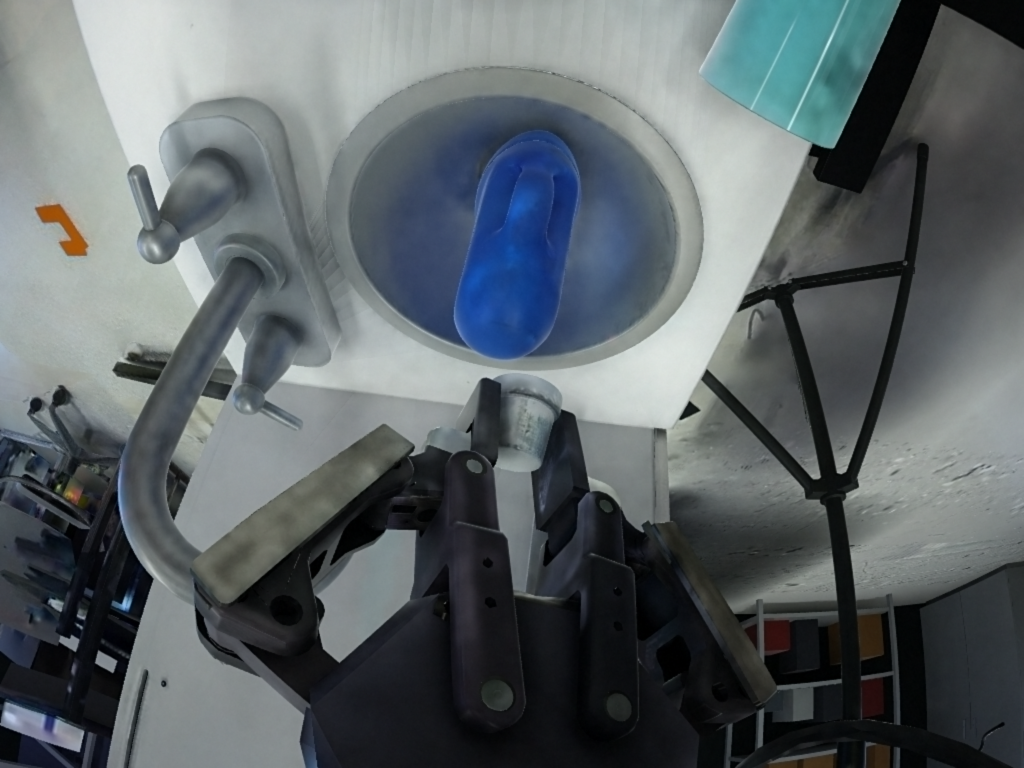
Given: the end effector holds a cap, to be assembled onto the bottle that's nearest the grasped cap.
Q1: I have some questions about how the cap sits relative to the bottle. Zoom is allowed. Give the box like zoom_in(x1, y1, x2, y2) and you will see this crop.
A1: zoom_in(430, 300, 650, 520)
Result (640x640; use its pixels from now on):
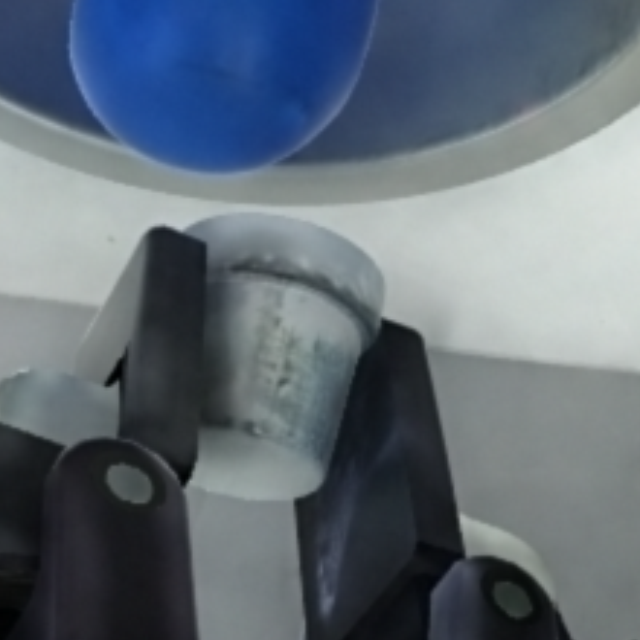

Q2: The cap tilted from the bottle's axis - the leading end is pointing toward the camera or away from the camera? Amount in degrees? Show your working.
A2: Leading end at [276, 274]
20 mm back along its center line: [244, 429]
If it were straight, that would be at [256, 425]
The difference has a component of 6.3 px away from the camera
At about 4.48 px/mm, that's 6.3 / 4.48 = 1.4 mm
Its tail end leans asin(1.4 / 20) = 4° that way, so its leading end points toward the camera
So: toward, 4°
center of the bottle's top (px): [206, 116]
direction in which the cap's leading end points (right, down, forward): [0.19, -0.83, 0.53]
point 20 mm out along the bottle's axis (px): [183, 246]

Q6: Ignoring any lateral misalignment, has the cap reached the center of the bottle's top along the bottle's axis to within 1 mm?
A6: no
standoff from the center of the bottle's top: 22.1 mm
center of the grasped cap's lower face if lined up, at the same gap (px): [181, 261]
